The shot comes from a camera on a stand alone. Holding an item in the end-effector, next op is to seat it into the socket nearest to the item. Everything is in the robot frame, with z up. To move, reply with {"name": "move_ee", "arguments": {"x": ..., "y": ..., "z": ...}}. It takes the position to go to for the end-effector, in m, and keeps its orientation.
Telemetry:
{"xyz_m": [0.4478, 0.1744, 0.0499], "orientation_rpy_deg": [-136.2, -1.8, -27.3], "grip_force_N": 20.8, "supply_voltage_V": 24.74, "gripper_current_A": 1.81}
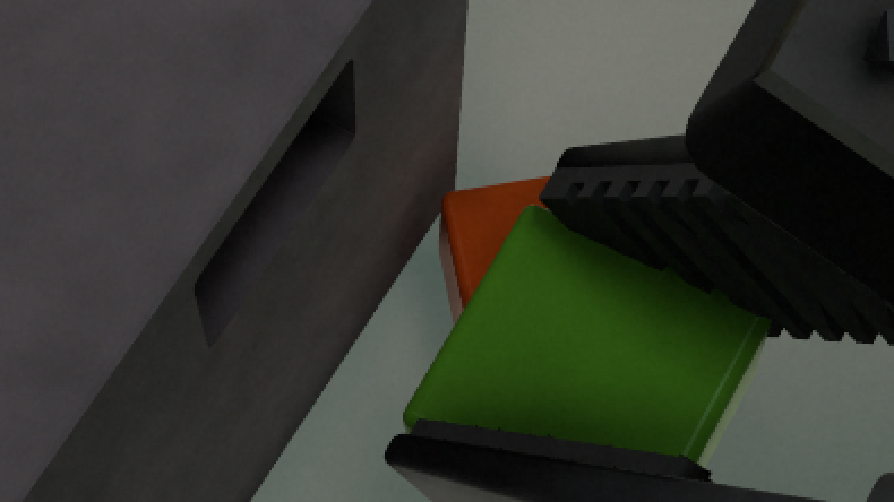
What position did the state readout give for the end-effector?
[0.4478, 0.1744, 0.0499]
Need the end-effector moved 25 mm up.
{"name": "move_ee", "arguments": {"x": 0.4478, "y": 0.1744, "z": 0.0749}}
